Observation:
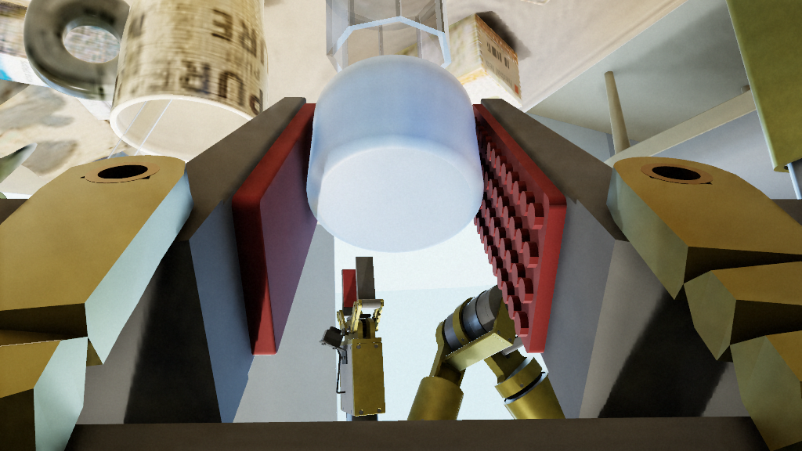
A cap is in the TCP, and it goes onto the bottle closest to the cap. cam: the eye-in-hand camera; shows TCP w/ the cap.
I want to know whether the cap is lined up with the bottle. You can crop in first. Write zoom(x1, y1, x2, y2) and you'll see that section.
zoom(230, 0, 600, 370)
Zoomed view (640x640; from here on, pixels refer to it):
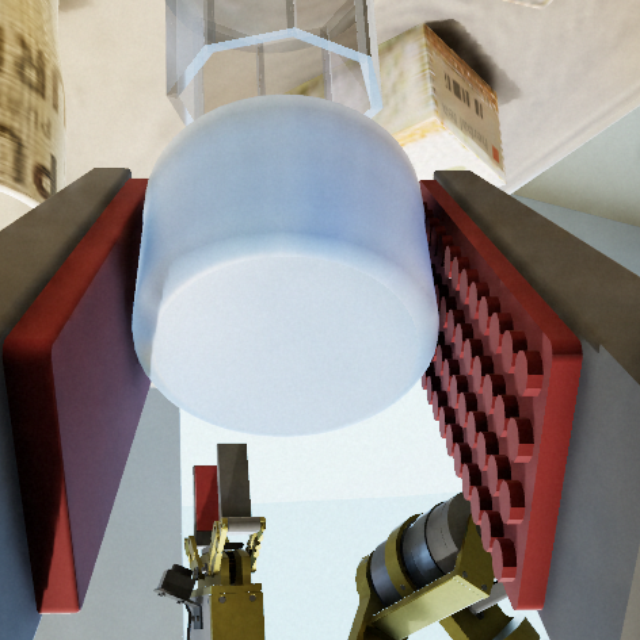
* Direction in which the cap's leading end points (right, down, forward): [-0.02, -0.77, 0.64]
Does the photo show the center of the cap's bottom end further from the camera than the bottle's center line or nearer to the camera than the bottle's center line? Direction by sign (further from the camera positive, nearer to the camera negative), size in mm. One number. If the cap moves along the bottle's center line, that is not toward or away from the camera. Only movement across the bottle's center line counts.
-0.3
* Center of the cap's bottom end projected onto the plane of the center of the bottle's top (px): (278, 100)
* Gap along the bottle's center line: 15.2 mm
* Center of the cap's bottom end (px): (283, 211)
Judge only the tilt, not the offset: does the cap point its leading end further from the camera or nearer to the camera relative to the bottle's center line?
Further
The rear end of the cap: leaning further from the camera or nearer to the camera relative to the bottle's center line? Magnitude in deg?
22.9° nearer
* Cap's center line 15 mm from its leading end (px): (285, 302)
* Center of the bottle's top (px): (276, 101)
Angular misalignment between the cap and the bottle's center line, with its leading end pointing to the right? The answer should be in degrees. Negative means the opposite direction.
1.1
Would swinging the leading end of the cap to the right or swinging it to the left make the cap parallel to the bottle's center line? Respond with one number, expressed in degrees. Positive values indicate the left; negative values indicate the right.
1.1
